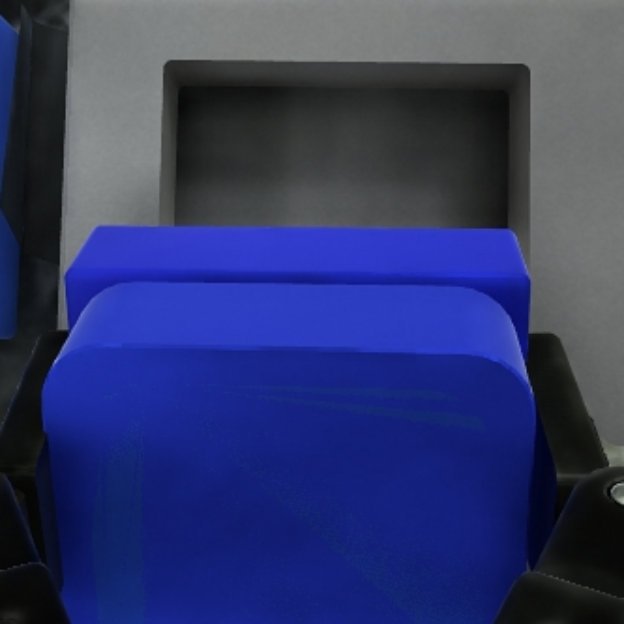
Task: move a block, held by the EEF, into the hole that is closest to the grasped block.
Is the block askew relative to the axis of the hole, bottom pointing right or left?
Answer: Right
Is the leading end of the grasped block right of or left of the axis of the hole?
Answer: Left
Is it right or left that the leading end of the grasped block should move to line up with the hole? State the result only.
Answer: Right
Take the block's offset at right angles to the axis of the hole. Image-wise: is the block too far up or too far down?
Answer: Too far down
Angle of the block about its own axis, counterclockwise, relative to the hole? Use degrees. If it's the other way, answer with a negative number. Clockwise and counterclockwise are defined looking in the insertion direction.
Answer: 1
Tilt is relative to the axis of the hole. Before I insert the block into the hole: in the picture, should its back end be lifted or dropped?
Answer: Lifted
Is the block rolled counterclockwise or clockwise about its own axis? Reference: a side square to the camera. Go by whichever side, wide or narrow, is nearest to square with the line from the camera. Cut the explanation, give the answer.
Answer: Counterclockwise
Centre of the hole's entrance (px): (342, 244)
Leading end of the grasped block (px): (302, 415)
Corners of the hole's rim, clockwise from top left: (163, 59), (530, 63), (528, 437), (152, 425)
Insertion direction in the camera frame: [0.06, 0.09, 0.99]
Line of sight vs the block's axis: 29°
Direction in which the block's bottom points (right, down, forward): [0.10, -0.33, 0.94]
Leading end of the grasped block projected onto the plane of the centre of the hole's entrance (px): (303, 407)
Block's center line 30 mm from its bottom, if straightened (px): (299, 432)
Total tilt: 25°
